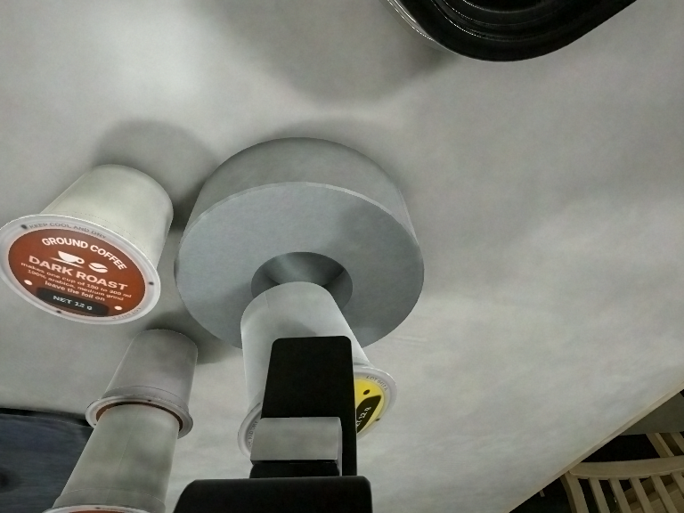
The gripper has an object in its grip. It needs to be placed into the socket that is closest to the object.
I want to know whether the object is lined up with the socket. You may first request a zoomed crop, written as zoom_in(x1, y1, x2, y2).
zoom_in(200, 150, 410, 360)
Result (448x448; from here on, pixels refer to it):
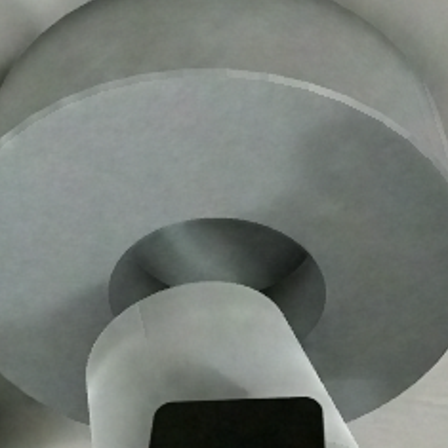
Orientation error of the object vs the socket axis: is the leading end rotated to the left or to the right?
Left
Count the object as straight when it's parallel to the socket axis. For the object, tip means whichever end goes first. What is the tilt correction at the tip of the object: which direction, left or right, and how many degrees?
Right, 15.7°
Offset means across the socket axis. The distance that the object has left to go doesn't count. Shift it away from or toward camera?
Toward
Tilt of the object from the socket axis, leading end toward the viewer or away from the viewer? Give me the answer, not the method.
Away
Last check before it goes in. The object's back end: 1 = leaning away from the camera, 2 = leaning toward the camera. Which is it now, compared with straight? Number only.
2
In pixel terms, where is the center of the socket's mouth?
x=218, y=299
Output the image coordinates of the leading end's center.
x=189, y=355
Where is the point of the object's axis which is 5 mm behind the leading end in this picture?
x=195, y=375
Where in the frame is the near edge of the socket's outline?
x=223, y=217
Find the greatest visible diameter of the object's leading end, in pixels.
207
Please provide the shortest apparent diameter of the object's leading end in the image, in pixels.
135
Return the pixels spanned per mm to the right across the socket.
5.3
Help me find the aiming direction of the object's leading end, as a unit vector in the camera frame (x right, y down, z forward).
[-0.33, -0.61, 0.72]
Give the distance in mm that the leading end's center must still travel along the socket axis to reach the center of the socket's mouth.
10.0 mm
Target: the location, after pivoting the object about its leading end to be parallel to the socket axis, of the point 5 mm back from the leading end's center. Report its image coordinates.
x=187, y=376
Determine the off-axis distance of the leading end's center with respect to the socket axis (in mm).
6.6
